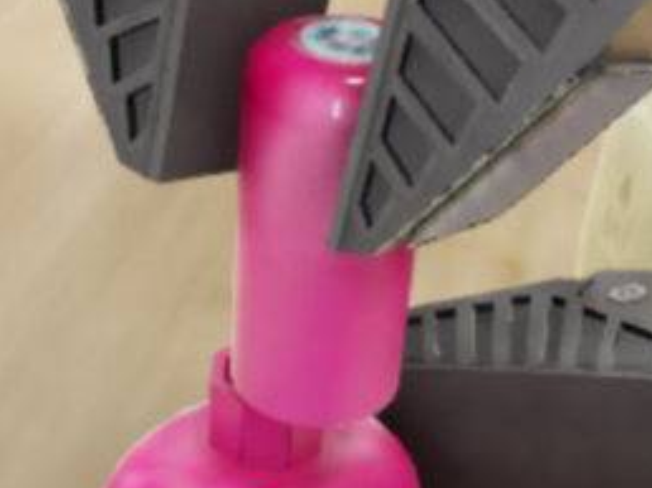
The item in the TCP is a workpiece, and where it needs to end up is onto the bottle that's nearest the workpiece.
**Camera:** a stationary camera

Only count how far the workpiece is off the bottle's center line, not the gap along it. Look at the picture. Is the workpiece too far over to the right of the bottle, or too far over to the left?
right
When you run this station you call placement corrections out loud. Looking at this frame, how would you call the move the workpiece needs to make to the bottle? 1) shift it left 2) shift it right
1
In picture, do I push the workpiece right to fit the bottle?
No
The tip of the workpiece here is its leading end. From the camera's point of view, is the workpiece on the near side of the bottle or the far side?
The near side.
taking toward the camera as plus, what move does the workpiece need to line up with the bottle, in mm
-3.2 mm
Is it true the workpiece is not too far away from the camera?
Yes
